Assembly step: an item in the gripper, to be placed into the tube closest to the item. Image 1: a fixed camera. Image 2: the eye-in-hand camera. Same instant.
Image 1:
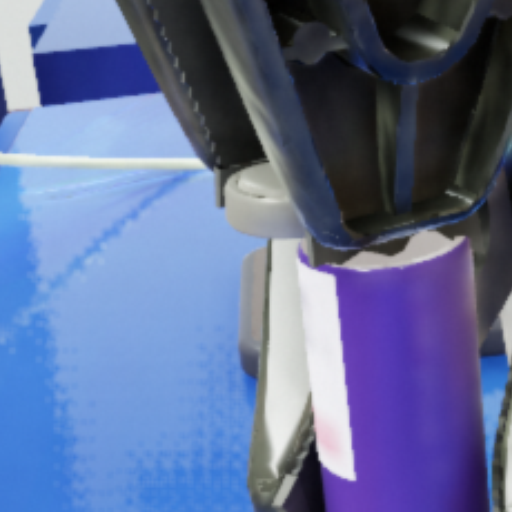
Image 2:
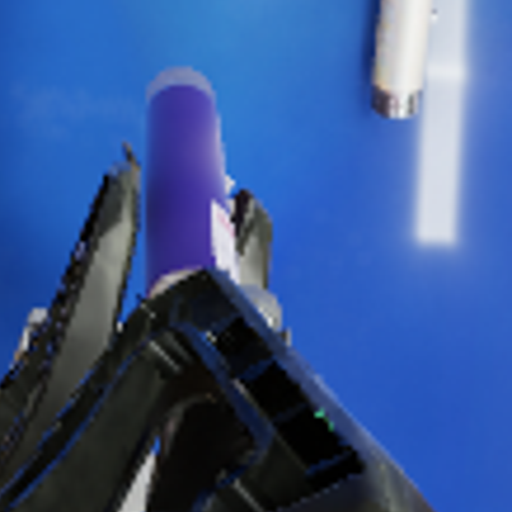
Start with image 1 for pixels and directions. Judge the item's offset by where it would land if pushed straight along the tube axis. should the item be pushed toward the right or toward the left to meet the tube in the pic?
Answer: toward the right

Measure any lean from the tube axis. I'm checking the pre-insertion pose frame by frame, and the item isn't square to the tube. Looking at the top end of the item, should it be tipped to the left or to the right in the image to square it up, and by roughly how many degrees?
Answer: To the left, about 5°

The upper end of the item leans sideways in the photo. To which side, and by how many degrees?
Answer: Right, 5°

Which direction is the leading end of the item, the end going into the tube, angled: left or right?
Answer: left
